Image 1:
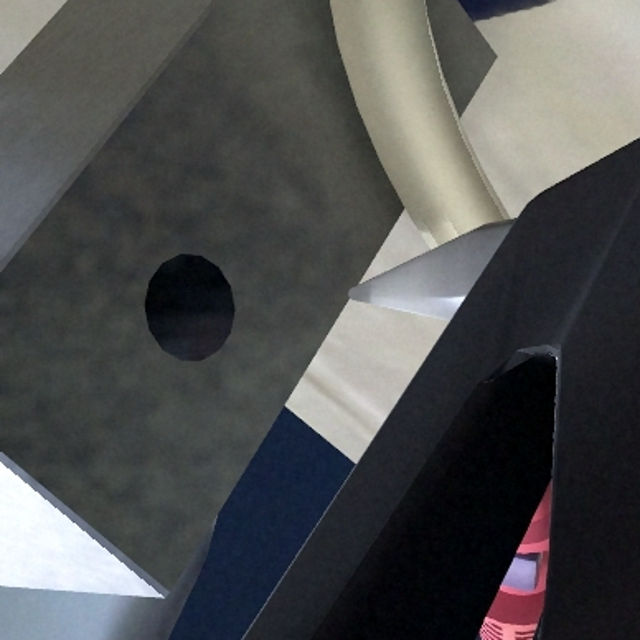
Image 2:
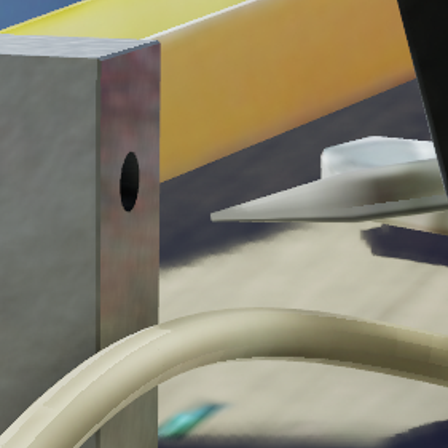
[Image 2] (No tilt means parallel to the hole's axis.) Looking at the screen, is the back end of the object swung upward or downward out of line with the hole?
upward
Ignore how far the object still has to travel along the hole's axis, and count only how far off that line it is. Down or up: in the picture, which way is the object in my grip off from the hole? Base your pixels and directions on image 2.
down
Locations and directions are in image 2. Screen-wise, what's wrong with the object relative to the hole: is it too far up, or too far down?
It's too far down on the screen.
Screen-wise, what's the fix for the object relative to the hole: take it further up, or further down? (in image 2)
Take it further up on the screen.
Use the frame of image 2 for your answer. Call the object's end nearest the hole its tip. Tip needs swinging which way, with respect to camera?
Away from the camera.
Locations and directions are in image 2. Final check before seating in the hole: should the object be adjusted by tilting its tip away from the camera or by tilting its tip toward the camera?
It should be adjusted by tilting its tip 8° away from the camera.
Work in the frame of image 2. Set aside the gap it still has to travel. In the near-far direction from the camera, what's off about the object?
It's too near the camera.
